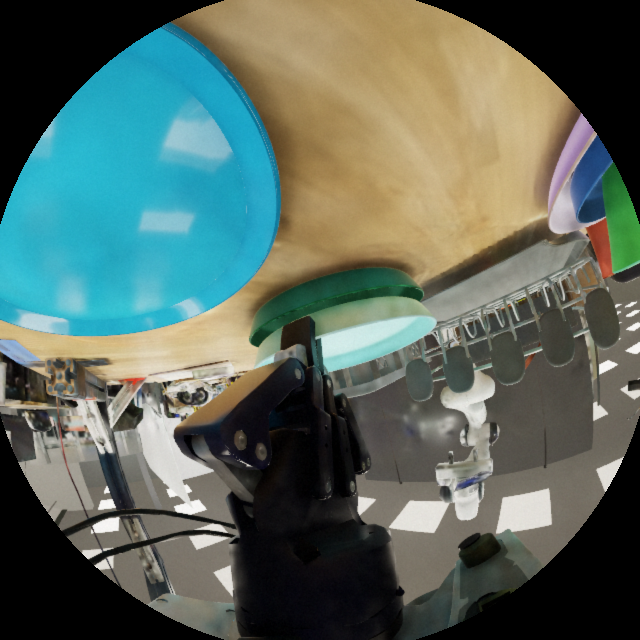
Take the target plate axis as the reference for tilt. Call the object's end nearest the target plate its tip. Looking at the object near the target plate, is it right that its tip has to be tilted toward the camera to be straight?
Yes
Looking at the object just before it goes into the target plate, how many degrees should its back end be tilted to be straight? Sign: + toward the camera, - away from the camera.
-7°
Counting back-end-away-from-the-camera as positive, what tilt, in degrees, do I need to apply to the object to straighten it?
7 degrees
